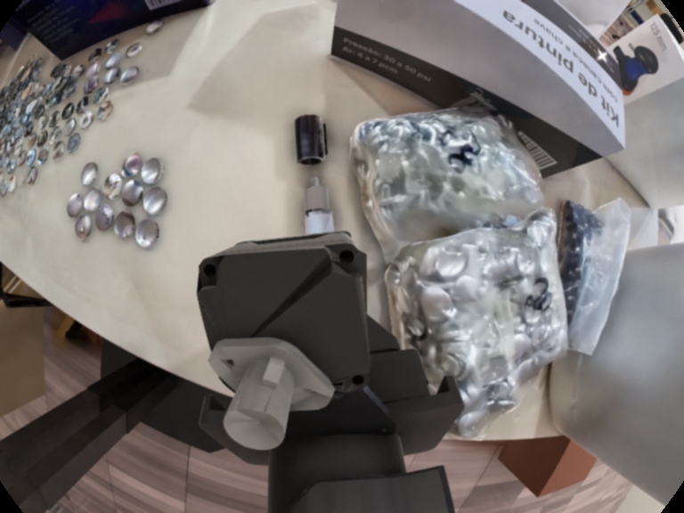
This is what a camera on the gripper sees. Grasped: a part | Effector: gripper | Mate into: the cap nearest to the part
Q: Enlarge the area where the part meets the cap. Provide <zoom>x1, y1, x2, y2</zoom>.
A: <zoom>250, 140, 350, 240</zoom>
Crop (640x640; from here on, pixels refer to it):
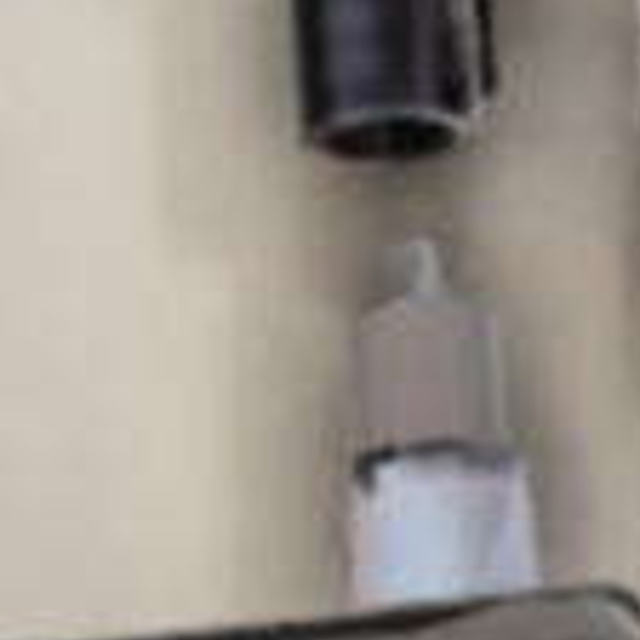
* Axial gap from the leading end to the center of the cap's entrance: 11 mm
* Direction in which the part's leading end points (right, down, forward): [-0.10, -1.00, 0.01]

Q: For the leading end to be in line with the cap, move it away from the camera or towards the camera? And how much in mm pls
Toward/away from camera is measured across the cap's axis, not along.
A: Towards, 2 mm
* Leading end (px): (412, 237)
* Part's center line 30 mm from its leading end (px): (436, 517)

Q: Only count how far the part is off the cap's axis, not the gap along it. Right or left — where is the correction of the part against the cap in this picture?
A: Left

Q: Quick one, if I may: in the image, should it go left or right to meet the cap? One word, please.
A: left
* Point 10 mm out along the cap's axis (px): (394, 228)
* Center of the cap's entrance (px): (389, 138)
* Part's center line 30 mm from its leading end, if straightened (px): (430, 518)
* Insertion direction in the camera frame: [-0.08, -1.00, 0.00]
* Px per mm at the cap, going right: 9.5
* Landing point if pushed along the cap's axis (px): (406, 143)
